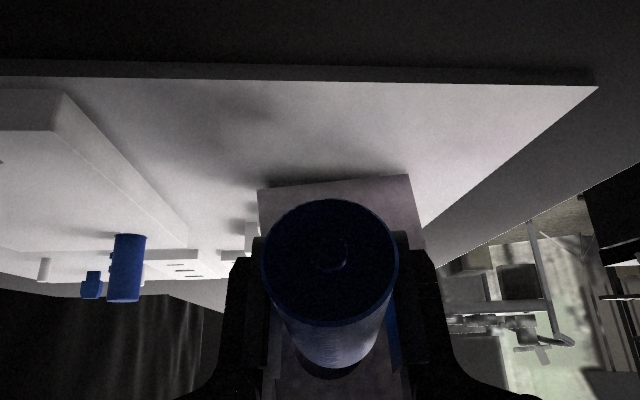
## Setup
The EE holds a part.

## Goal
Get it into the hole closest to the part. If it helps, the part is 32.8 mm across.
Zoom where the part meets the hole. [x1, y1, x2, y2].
[240, 210, 430, 400]
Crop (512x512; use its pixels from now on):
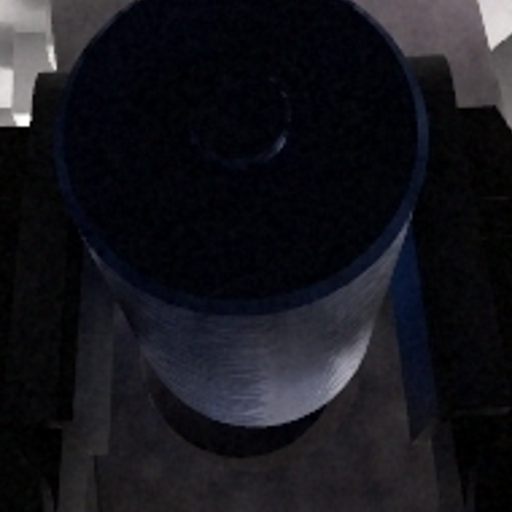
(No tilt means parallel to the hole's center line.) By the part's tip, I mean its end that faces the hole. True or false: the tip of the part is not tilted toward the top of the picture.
True
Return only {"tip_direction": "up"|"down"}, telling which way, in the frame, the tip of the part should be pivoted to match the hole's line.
{"tip_direction": "up"}
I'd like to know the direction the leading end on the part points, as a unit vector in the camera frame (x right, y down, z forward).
[0.05, 0.54, 0.84]
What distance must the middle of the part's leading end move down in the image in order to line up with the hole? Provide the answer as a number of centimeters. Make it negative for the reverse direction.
0.64
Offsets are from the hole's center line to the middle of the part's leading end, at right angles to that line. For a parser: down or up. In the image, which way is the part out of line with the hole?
up
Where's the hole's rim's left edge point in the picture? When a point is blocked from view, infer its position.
(139, 346)
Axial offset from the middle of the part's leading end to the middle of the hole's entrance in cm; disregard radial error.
Unclear from nearly end-on: roughly 0.10 to 1.80 cm. A side view would settle it.
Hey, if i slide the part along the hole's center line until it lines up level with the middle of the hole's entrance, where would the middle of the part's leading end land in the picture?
(242, 302)
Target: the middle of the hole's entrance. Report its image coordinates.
(252, 346)
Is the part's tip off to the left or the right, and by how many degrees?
The right, 7°
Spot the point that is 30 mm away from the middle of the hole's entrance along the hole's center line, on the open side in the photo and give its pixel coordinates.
(278, 348)
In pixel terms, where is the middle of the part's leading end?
(254, 298)
